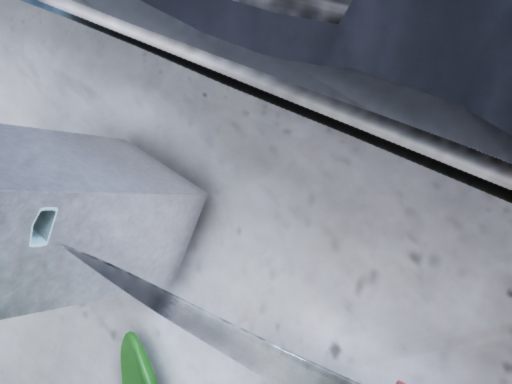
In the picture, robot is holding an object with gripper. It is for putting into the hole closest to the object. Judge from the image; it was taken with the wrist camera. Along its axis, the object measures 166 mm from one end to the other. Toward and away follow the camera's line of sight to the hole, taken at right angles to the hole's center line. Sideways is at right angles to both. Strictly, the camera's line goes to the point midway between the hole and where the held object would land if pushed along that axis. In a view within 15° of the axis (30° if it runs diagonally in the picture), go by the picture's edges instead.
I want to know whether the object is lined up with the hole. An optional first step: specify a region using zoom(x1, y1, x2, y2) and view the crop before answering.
zoom(0, 180, 160, 340)
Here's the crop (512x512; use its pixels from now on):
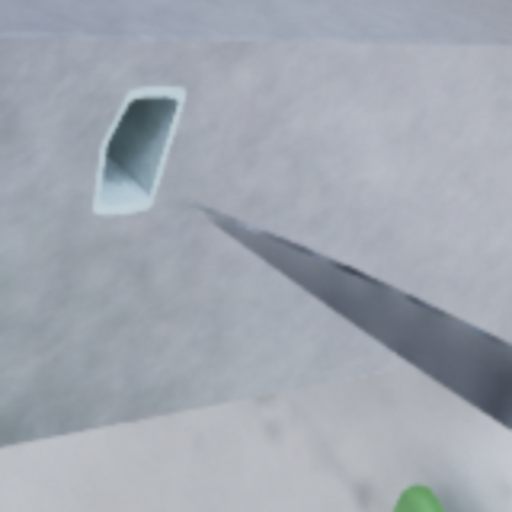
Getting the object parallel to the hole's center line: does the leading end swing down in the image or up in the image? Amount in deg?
12.1 deg up
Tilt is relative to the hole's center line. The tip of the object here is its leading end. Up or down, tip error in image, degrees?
Down 12.1°
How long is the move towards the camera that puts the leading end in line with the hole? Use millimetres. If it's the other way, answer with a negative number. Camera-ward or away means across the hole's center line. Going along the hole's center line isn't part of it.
0
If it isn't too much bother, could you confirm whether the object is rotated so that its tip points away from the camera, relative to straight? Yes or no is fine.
No
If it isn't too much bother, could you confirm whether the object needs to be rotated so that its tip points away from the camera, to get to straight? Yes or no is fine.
Yes
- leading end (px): x=191, y=203
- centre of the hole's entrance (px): x=134, y=151
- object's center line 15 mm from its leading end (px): x=362, y=299
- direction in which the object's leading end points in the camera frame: [-0.88, -0.42, 0.22]
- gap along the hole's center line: 8 mm
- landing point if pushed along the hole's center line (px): x=137, y=153
